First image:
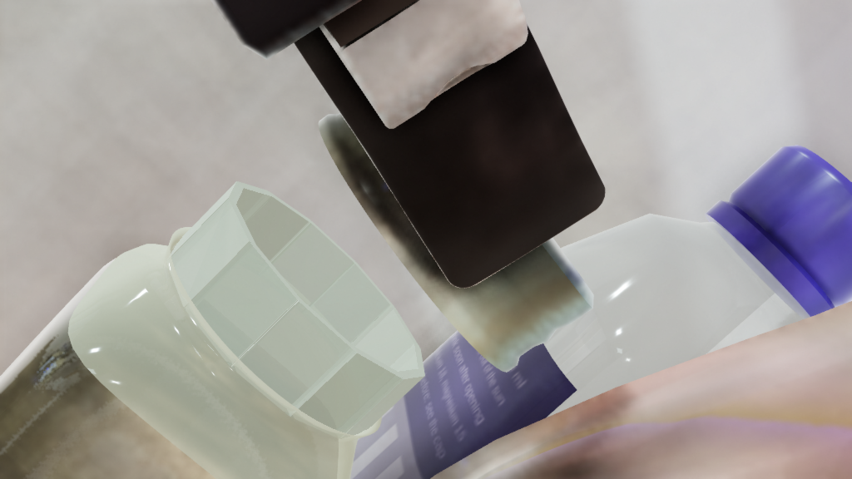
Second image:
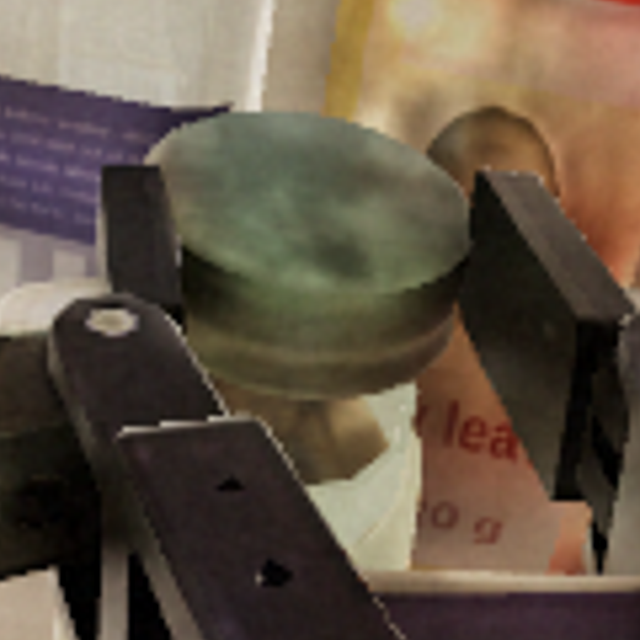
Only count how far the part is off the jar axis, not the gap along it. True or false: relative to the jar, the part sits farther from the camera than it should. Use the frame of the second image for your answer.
True

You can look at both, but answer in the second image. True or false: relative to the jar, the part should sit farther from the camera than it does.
False

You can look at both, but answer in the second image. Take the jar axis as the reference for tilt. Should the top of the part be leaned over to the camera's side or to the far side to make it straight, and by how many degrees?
To the camera's side, 7.6 degrees.
